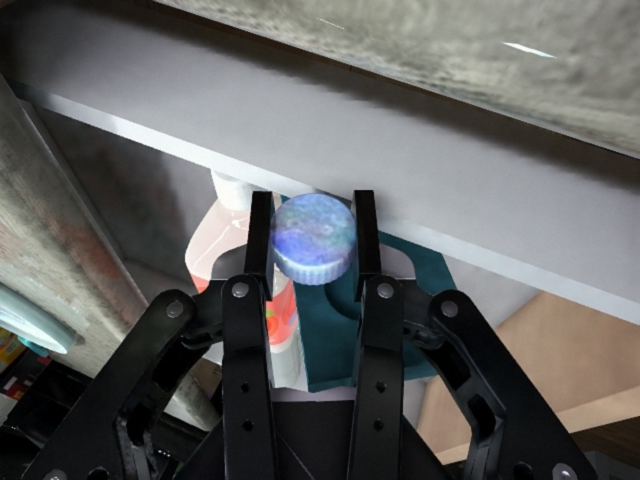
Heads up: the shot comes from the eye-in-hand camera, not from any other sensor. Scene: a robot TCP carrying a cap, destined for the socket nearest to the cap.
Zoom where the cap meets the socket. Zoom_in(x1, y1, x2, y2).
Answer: zoom_in(200, 130, 510, 440)
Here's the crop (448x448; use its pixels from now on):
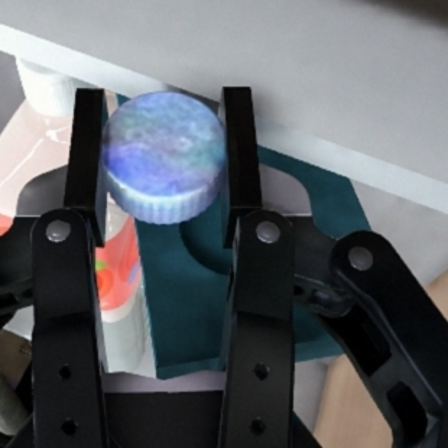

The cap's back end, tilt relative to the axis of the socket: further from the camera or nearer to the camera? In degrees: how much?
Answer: nearer, 7°

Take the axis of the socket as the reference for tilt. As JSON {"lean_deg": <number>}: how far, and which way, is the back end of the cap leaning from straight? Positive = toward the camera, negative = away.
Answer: {"lean_deg": 7}

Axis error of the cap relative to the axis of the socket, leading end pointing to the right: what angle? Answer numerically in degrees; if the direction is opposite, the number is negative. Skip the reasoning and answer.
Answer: -2

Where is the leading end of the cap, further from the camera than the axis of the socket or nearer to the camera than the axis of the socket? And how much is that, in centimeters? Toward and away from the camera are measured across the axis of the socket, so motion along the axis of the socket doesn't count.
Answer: further, 0.2 cm
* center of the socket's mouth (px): (235, 223)
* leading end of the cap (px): (163, 169)
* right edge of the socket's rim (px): (293, 227)
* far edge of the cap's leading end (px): (169, 119)
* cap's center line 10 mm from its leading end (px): (163, 150)
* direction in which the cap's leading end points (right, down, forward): [-0.01, 0.50, 0.87]
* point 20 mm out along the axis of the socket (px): (241, 186)
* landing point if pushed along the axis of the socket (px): (165, 215)
